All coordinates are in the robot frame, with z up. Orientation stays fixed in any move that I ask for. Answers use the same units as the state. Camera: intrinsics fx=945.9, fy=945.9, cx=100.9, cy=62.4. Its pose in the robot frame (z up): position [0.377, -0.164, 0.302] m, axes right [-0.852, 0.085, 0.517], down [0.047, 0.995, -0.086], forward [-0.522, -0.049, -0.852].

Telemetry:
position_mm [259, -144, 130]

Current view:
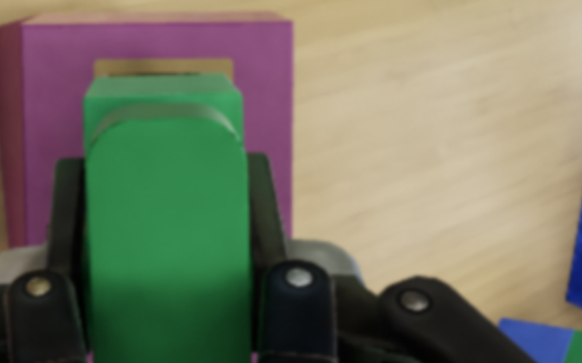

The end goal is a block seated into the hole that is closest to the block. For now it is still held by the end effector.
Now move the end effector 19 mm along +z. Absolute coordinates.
[259, -144, 149]
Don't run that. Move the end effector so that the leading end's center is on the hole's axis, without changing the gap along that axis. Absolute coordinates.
[259, -141, 130]
